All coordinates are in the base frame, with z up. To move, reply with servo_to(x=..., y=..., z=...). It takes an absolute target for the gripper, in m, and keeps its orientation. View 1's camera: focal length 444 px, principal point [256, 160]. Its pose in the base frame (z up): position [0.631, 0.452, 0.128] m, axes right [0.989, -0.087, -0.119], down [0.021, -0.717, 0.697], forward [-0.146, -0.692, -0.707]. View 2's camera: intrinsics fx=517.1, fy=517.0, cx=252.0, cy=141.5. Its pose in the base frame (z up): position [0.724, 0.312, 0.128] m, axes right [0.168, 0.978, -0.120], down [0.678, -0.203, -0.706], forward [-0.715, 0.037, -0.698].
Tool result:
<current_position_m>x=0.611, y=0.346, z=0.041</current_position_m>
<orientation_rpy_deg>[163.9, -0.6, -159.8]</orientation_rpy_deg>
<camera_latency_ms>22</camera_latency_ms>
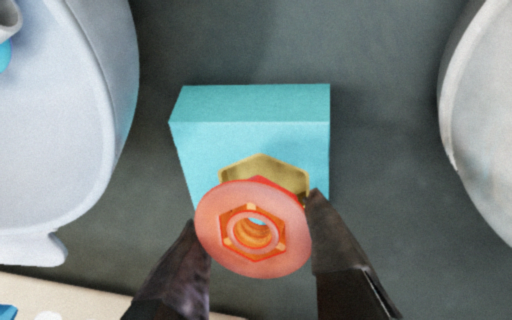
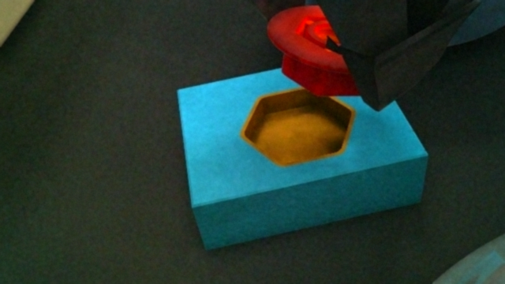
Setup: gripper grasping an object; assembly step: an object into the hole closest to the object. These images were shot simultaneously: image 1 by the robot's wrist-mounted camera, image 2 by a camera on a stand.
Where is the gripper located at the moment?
x=0.611, y=0.346, z=0.041
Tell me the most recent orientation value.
[163.9, -0.6, -159.8]
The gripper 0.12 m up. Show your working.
Now at x=0.611, y=0.346, z=0.041
Move by x=0.000, y=0.000, z=0.120
x: 0.611 + 0.000 = 0.611
y: 0.346 + 0.000 = 0.346
z: 0.041 + 0.120 = 0.161
Answer: servo_to(x=0.611, y=0.346, z=0.161)
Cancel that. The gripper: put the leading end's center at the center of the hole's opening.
servo_to(x=0.610, y=0.337, z=0.024)
